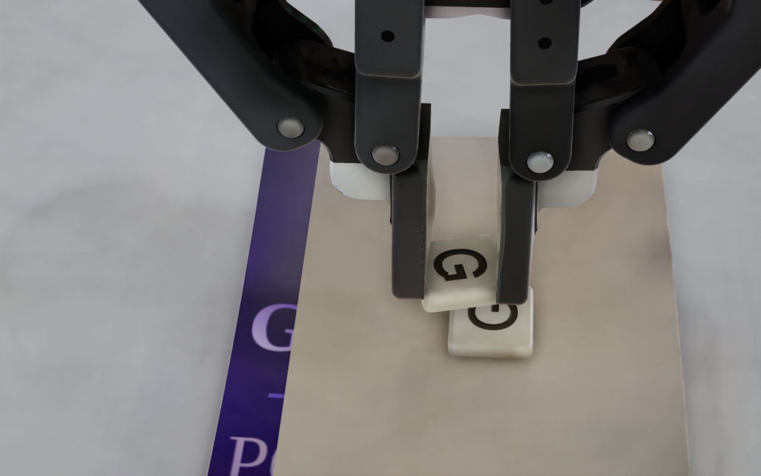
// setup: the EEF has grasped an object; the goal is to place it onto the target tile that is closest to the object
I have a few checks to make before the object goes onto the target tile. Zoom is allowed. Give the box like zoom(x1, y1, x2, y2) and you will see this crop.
zoom(320, 180, 570, 430)
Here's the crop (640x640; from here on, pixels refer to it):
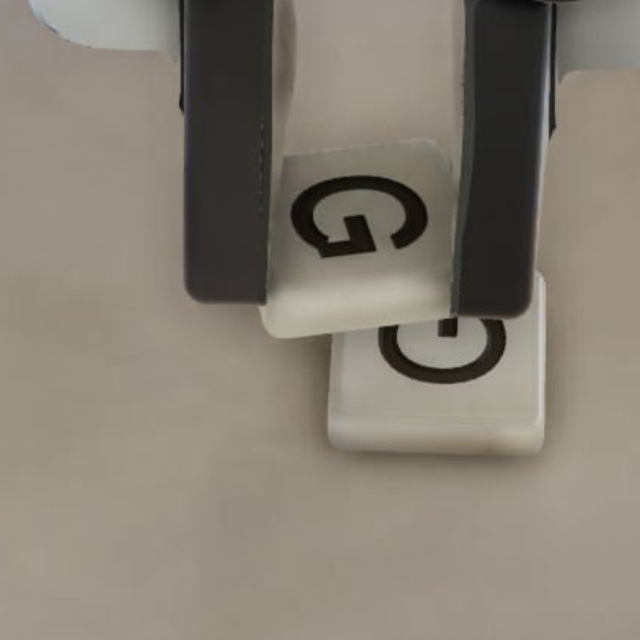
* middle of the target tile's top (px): (438, 341)
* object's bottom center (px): (354, 256)
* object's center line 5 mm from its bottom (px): (356, 212)
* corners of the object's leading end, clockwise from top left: (225, 201), (436, 175), (490, 314), (268, 342)
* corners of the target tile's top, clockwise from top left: (336, 255), (547, 262), (545, 431), (325, 423)
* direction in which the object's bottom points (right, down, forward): [0.01, 0.79, 0.62]
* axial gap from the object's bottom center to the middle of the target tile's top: 14.7 mm
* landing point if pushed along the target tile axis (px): (355, 362)
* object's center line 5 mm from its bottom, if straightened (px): (354, 219)
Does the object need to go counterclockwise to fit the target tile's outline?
No
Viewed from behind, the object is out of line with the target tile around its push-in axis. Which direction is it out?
Counterclockwise
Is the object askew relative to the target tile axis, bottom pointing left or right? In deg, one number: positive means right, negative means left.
-1.5
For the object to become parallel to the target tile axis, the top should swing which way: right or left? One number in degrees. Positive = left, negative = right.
1.5
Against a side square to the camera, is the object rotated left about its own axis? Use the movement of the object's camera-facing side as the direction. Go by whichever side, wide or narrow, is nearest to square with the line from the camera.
no
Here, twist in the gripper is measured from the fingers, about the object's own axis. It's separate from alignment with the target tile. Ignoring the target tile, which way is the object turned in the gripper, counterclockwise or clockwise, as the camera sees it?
It's turned counterclockwise in the gripper.
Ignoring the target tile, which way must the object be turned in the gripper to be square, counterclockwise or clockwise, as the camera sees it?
It must be turned clockwise in the gripper.
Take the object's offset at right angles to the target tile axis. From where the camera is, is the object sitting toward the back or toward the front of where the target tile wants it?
front
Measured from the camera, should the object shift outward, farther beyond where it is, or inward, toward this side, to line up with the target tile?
Outward
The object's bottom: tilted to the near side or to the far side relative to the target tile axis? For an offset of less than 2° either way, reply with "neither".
near side
